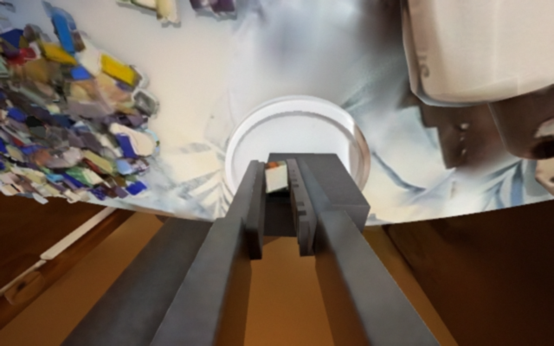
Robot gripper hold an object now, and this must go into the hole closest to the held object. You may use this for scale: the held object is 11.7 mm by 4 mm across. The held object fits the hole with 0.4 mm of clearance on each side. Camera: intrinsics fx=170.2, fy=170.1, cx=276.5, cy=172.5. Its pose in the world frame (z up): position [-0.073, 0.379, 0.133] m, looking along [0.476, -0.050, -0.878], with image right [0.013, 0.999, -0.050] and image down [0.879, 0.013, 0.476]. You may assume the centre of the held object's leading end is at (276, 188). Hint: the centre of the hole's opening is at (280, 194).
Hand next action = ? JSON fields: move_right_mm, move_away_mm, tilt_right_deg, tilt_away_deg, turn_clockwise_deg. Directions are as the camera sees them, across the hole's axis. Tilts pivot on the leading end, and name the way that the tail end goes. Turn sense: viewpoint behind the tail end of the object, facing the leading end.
{"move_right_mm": 1.7, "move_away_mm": 0.4, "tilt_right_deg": 0, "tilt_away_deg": 0, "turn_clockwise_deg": 20}
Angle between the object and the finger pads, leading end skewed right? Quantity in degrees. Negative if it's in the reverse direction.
-3
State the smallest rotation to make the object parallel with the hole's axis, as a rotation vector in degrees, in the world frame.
[0, 0, 0]
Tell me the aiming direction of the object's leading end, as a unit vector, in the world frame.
[1.00, -0.01, -0.01]
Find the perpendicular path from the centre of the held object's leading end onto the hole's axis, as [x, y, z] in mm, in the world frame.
[0.0, 1.7, -0.5]
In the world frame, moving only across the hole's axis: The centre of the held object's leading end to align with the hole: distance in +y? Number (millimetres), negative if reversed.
2
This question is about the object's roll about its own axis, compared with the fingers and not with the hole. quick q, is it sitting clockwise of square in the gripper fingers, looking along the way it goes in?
no
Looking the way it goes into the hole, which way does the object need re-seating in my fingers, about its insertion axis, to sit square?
Clockwise
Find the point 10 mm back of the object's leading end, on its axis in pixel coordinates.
(276, 171)
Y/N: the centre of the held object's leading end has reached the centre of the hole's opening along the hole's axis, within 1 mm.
no
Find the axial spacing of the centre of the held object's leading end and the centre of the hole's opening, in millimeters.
4 mm
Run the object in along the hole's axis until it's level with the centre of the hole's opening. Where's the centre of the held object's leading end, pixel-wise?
(277, 194)
